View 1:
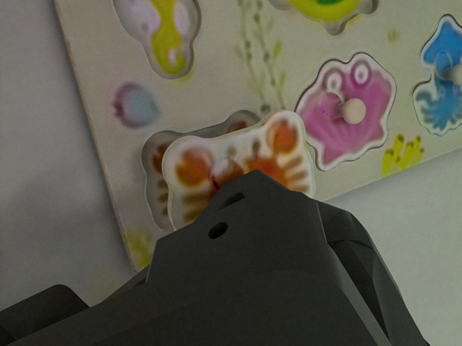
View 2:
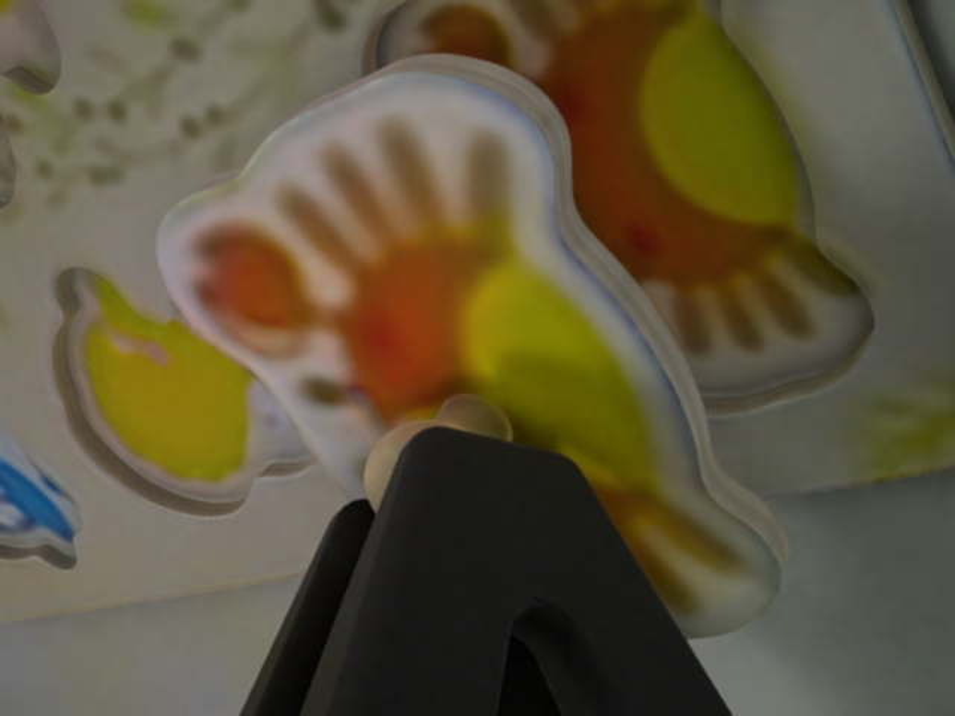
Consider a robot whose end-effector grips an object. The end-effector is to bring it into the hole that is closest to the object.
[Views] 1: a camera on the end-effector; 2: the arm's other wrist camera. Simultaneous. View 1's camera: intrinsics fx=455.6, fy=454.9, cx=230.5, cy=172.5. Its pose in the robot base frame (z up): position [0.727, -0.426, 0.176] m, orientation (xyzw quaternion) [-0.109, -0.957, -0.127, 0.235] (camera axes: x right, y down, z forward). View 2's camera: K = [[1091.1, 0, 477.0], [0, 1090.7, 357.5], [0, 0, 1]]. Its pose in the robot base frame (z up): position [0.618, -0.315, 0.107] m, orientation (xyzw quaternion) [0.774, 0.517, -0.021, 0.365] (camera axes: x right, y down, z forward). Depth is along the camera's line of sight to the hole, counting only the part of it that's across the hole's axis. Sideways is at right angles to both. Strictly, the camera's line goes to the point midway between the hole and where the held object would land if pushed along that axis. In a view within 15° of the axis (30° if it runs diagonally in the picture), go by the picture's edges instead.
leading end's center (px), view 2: (471, 395)
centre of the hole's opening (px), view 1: (210, 170)
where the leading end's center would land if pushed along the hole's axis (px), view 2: (589, 232)
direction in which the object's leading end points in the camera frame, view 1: [-0.45, -0.21, 0.87]
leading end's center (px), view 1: (241, 180)
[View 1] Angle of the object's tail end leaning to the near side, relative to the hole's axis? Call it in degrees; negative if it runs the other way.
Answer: +1
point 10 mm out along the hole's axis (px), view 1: (221, 175)
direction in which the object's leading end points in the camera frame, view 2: [0.39, -0.57, 0.73]
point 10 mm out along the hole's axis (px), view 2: (574, 243)
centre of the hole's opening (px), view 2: (605, 201)
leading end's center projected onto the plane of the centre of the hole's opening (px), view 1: (203, 164)
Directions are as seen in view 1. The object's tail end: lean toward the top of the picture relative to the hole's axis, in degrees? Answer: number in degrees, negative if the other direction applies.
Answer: -1
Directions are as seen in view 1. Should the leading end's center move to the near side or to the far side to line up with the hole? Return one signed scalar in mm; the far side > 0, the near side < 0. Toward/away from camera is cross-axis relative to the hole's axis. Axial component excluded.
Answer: +4.4
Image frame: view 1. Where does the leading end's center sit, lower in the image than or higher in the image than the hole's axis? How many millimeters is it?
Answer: higher, 1.1 mm
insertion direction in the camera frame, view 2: [0.41, -0.54, 0.73]
